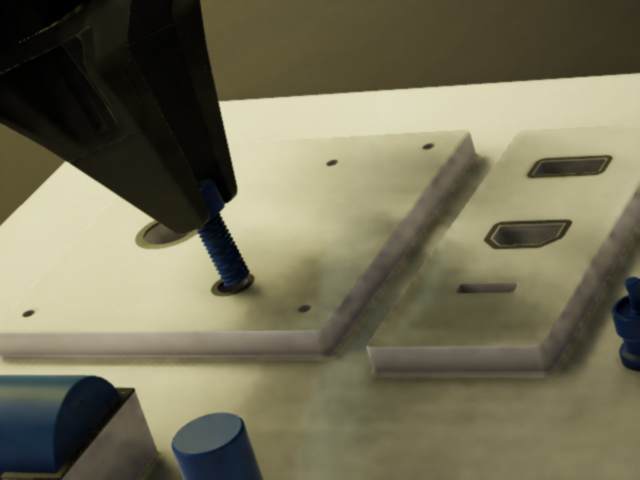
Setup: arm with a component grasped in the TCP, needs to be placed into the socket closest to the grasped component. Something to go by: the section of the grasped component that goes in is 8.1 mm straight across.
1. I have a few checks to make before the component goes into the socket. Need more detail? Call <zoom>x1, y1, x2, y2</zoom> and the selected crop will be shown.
<zoom>190, 210, 300, 320</zoom>
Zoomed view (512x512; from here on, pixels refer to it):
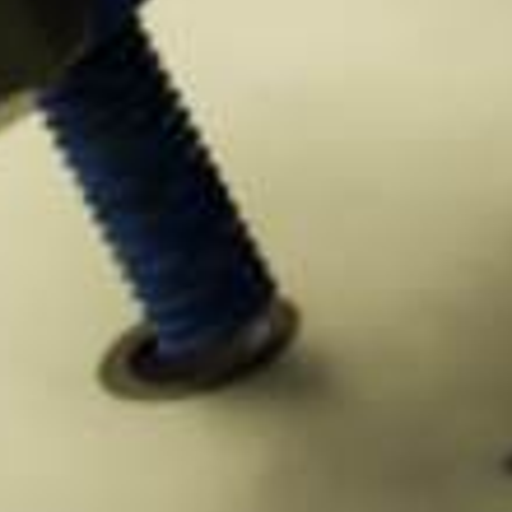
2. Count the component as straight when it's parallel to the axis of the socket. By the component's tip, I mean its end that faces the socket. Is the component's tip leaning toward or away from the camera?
It's leaning toward the camera.
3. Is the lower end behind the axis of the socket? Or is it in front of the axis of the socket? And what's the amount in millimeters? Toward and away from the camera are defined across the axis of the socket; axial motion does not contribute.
in front, 3.8 mm
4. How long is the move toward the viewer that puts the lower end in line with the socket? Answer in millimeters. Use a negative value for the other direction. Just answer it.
-3.8
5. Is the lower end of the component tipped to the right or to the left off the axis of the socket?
right
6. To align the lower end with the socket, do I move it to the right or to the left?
left
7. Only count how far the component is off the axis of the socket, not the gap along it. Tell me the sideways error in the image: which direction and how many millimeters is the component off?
Right, 1.7 mm
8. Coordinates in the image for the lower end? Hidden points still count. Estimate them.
(221, 322)
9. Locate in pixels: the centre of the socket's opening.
(198, 345)
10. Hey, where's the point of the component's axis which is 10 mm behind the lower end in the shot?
(146, 177)
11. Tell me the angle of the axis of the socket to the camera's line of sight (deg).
64°
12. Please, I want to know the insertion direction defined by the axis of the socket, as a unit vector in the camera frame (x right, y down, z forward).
[0.27, 0.86, 0.44]
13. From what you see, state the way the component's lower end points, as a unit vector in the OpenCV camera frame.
[0.43, 0.86, 0.27]
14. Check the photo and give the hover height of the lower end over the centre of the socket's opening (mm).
2.8 mm
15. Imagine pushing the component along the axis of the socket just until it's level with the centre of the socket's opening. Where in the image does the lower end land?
(234, 362)
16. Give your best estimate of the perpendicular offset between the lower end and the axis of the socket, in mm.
4.1 mm
